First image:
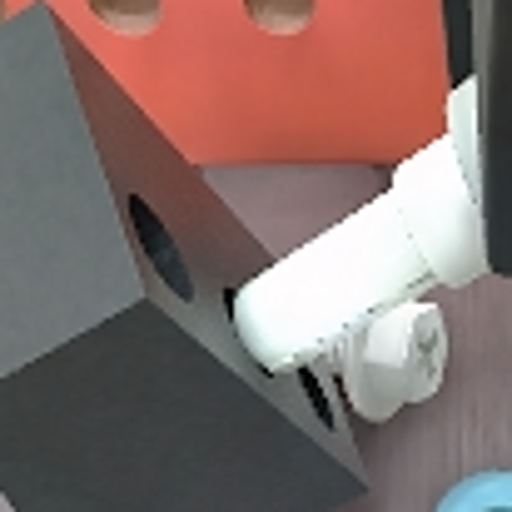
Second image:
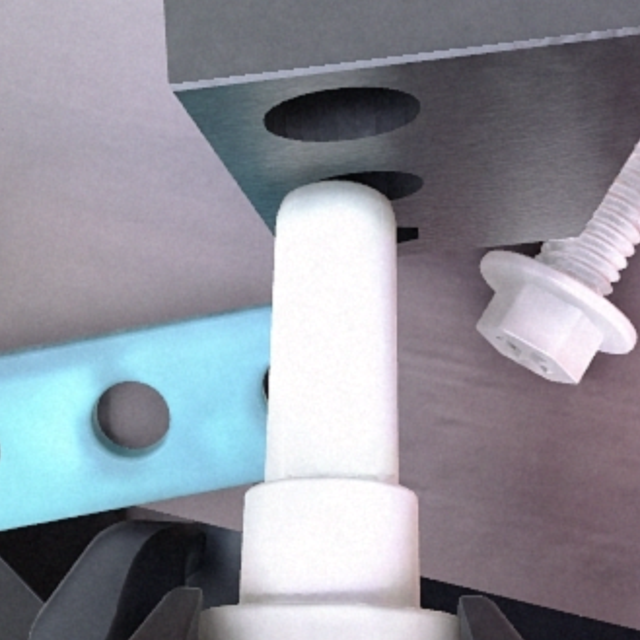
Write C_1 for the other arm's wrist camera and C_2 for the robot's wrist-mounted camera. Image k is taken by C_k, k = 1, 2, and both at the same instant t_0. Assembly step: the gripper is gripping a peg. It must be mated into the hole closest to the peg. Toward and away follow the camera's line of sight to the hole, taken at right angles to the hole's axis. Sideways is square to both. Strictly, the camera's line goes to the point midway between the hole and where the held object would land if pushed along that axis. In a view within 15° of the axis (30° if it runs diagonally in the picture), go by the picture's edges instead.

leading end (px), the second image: x=336, y=200
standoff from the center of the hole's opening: 1.8 mm
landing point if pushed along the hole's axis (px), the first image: x=247, y=341
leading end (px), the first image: x=256, y=336
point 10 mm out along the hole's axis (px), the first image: x=299, y=305
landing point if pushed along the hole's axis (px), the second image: x=334, y=186
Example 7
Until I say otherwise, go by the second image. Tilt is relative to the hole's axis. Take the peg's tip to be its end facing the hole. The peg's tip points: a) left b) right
b
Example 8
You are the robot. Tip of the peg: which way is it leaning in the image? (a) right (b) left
a
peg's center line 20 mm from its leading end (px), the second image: x=333, y=356
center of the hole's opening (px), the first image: x=249, y=332
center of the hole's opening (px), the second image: x=361, y=189
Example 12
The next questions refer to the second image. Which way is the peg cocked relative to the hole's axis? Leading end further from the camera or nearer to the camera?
further
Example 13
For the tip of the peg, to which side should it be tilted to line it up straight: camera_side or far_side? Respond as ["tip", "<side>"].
["tip", "camera_side"]
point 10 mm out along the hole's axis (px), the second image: x=369, y=267
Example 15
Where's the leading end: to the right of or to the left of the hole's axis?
left
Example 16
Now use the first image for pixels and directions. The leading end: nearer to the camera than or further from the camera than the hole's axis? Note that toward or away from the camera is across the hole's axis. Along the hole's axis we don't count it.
nearer
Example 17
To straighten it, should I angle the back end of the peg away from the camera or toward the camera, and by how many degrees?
Away from the camera, 13 degrees
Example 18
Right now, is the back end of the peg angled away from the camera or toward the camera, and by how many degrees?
Toward the camera, 13 degrees
